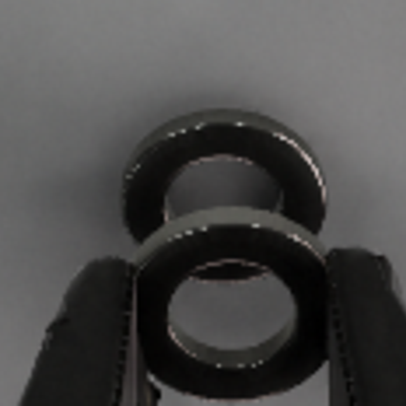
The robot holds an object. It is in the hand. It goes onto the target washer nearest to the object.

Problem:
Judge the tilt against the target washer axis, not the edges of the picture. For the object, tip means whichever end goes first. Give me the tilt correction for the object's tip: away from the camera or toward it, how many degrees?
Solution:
Toward the camera, 3°

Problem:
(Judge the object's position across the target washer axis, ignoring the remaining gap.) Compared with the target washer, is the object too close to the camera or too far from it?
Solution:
Too far

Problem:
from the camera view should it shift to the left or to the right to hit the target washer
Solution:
to the left

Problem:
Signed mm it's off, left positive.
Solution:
-0.7 mm

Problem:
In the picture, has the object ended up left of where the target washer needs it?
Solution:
No
